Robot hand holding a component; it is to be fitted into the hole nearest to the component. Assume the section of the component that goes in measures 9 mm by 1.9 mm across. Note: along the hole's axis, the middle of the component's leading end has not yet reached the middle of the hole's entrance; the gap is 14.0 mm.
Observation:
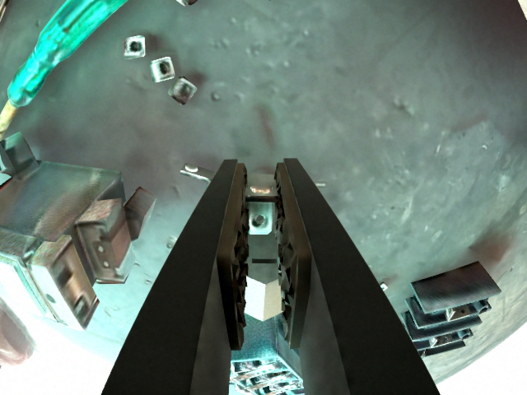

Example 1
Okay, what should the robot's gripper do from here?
Move the component 2.7 mm right. Then slide it straight in.
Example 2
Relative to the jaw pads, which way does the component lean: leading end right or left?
left
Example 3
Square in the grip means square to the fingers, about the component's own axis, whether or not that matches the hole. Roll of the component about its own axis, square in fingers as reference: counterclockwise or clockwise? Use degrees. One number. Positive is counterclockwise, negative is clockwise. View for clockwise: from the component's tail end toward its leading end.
1
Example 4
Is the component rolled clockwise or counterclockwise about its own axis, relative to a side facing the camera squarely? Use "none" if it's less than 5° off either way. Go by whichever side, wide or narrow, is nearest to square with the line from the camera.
none
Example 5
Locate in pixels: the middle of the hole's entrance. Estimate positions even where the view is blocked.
(264, 261)
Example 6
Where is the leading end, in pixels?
(258, 232)
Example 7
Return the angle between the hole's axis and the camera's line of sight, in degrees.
47°
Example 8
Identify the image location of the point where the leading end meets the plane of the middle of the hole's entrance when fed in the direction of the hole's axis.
(257, 261)
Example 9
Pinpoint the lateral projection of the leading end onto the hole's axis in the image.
(266, 232)
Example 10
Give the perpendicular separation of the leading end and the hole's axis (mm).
2.7 mm
